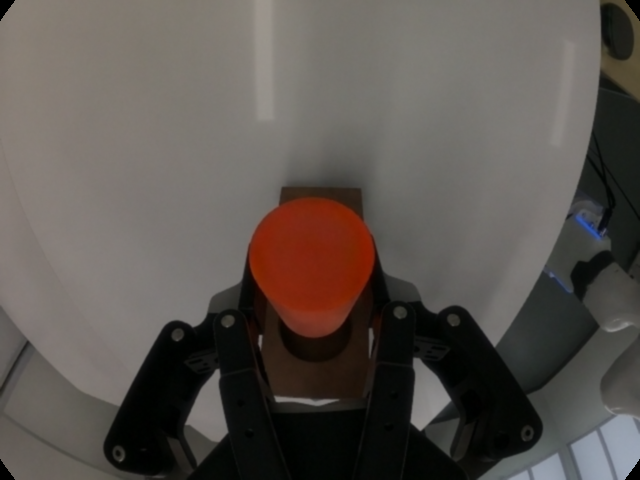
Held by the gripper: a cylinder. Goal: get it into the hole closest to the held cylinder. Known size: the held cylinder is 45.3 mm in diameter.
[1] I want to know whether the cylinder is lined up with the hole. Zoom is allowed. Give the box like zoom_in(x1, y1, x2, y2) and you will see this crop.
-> zoom_in(180, 200, 400, 420)
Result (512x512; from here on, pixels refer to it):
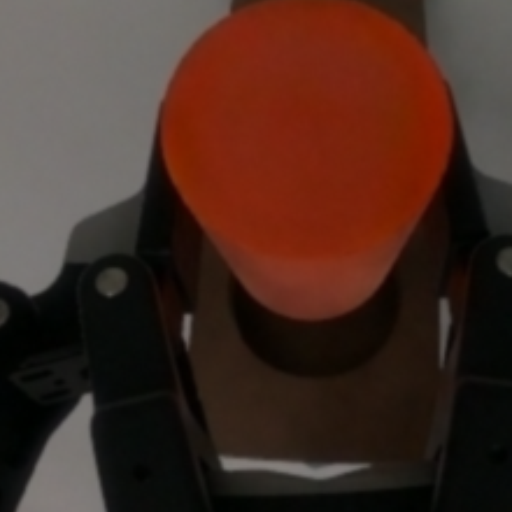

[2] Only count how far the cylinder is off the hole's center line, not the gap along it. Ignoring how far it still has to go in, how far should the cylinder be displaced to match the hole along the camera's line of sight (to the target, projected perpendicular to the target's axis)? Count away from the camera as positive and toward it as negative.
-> -14 mm

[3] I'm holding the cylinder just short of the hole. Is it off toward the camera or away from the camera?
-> It's off away from the camera.

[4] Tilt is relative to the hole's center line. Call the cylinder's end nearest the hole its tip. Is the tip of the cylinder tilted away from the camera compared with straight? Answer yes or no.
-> yes

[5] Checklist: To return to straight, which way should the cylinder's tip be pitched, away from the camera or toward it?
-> The tip should be pitched 4° toward the camera.

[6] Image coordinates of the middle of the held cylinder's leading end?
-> x=311, y=237

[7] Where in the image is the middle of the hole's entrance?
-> x=314, y=291

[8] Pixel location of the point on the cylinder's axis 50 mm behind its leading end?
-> x=309, y=178

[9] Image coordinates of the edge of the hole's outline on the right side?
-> x=401, y=281

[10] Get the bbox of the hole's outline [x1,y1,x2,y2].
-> [228, 210, 402, 377]

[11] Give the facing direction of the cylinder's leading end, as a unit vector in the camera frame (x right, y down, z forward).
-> [-0.01, 0.45, 0.89]

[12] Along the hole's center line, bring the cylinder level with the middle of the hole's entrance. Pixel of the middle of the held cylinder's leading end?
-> x=311, y=240

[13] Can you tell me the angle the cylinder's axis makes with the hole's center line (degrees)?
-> 4 deg
